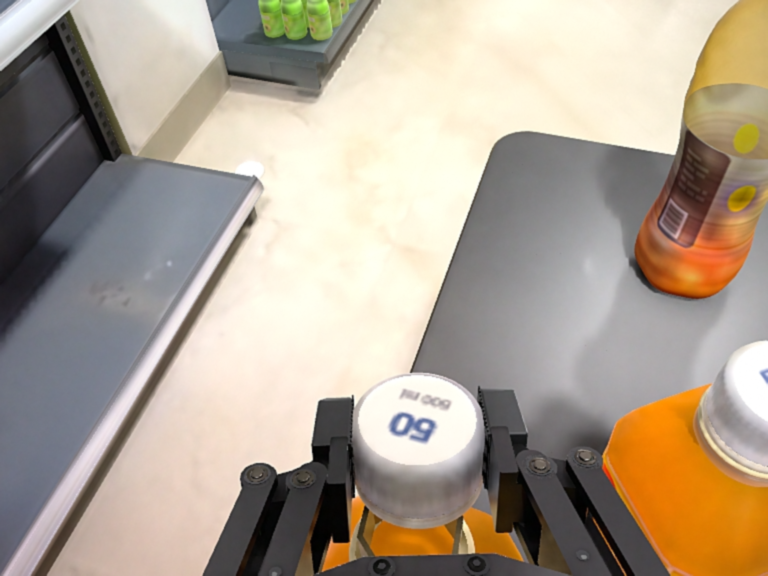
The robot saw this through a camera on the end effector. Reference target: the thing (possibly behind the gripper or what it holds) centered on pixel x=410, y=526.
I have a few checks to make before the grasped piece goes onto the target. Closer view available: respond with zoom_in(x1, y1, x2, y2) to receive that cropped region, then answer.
zoom_in(230, 276, 530, 576)
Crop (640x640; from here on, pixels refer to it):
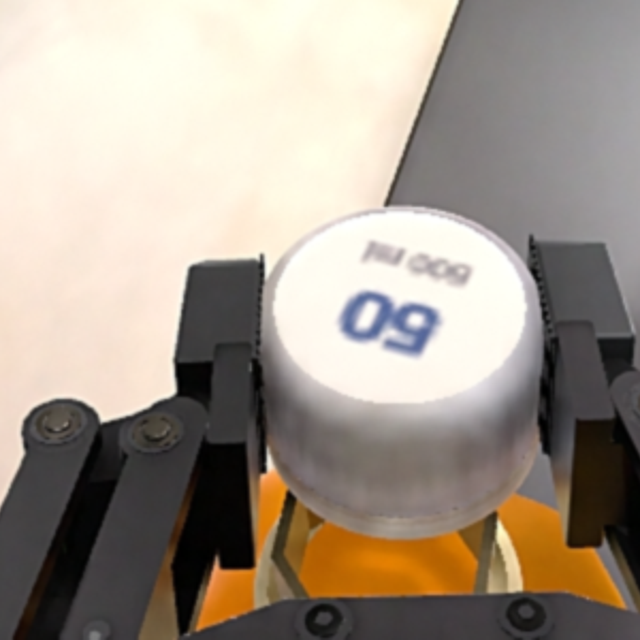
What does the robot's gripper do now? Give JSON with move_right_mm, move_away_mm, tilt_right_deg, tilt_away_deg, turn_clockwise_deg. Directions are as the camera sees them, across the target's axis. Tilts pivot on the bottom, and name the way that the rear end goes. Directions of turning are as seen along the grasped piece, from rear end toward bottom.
{"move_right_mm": -2.5, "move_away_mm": -12.2, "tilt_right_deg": 0, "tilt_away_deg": -13, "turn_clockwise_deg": 0}
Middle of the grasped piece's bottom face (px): (401, 419)
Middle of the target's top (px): (384, 535)
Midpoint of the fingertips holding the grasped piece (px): (396, 291)
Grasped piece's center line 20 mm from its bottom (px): (399, 305)
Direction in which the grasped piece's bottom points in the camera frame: [0.04, 0.79, 0.61]
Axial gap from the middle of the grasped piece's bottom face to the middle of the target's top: 4.1 mm
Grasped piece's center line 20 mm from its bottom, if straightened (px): (400, 340)
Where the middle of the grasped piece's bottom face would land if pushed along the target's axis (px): (402, 433)
